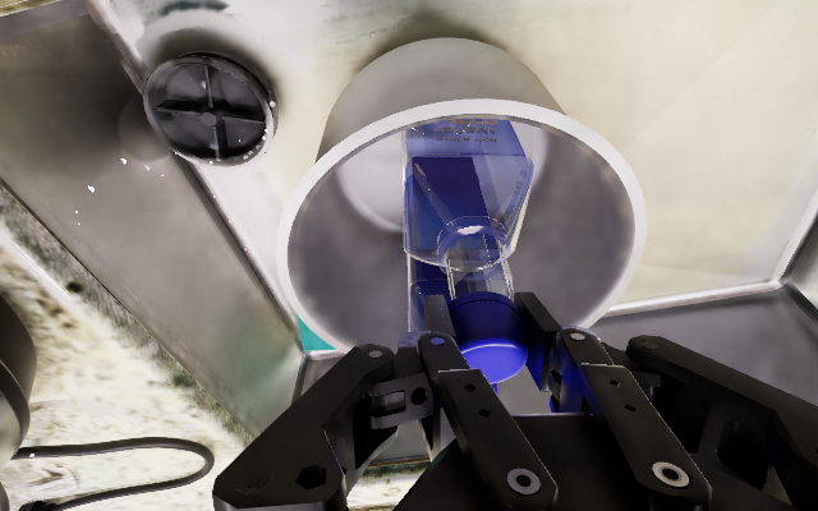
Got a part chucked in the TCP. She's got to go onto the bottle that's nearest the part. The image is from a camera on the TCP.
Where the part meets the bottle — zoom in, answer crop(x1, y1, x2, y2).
crop(400, 230, 550, 380)
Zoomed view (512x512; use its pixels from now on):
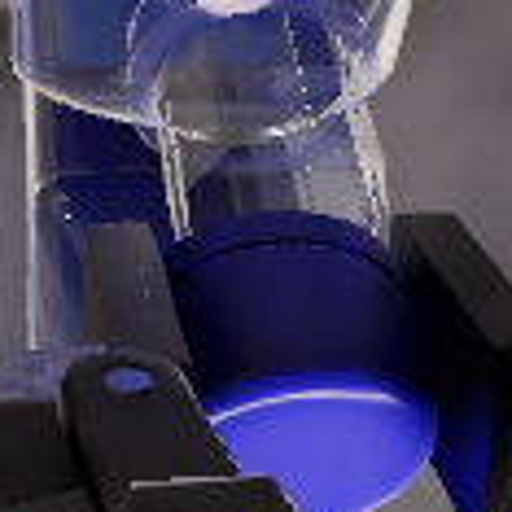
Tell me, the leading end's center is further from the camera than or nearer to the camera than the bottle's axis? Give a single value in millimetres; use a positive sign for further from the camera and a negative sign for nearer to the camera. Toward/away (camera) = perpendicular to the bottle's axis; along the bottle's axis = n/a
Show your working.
Leading end at [266, 301], bottle at [278, 208]
Gap along the axis ≈ 3.5 mm
Pushed straight on, it lands at [262, 278]
Its miss has a component of 65.8 px further from the camera
Scale that way ≈ 5.65 px/mm
Offset = 65.8 / 5.65 = 11.6 mm
So: 11.6
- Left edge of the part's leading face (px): [136, 324]
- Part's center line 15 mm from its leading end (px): [287, 407]
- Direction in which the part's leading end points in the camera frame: [-0.04, -0.67, 0.74]
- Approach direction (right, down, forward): [-0.03, -0.66, 0.75]
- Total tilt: 1°
